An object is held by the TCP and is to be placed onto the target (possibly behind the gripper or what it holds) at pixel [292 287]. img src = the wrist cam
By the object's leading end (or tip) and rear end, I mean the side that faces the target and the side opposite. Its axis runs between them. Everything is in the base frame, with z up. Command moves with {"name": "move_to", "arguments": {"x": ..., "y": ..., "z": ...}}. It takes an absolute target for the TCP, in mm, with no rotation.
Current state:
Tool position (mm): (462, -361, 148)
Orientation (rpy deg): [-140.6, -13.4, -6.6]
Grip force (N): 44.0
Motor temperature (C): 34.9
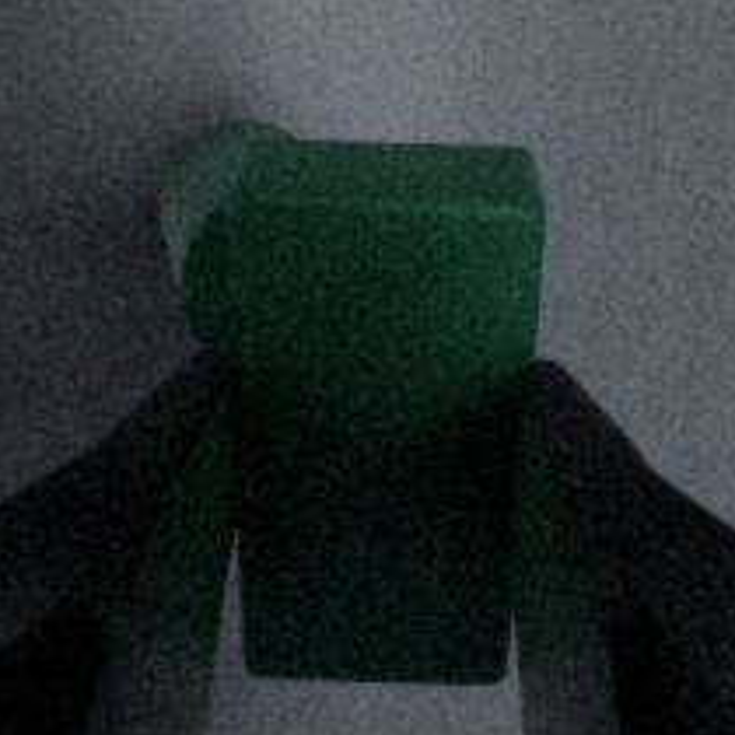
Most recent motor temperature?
34.9 C
